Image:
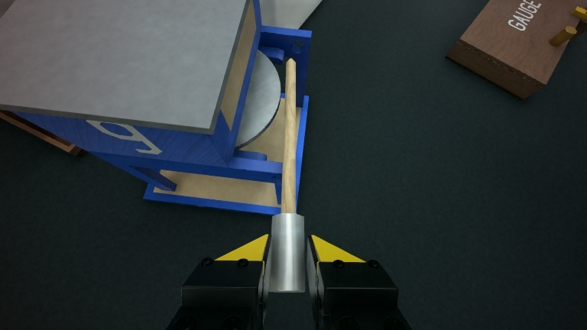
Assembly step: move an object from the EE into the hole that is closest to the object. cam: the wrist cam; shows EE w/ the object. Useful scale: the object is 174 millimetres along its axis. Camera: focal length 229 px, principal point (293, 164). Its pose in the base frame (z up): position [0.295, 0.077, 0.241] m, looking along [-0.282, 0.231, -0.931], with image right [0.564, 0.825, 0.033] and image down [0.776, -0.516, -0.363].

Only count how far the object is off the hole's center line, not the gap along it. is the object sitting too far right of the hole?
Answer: no
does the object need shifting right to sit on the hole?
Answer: yes
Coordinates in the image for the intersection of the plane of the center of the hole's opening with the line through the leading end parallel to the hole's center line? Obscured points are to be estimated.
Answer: (292, 49)
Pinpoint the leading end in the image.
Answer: (291, 60)
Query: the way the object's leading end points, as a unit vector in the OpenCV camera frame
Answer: [0.01, -0.86, 0.51]
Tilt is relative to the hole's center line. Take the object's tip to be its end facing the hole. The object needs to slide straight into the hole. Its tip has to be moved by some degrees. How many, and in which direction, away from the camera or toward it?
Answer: 11 degrees, toward the camera.
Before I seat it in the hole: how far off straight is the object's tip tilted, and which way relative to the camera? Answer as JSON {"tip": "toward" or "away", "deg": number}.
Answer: {"tip": "away", "deg": 11}
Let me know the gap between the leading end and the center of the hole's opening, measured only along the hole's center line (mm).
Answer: 12.2 mm
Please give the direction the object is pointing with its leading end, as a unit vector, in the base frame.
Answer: [-0.81, 0.57, -0.16]
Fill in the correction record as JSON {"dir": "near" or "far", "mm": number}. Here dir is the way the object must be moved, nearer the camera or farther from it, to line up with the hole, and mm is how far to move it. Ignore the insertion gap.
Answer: {"dir": "near", "mm": 2.8}
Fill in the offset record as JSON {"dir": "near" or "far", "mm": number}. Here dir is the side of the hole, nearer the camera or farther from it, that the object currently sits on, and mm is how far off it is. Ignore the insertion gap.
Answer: {"dir": "far", "mm": 2.8}
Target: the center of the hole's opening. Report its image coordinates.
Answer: (297, 47)
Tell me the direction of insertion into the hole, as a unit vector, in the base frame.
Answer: [-0.76, 0.66, 0.01]
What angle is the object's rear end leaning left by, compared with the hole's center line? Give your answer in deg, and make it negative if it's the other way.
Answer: -5
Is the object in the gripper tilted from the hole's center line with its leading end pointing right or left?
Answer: Left
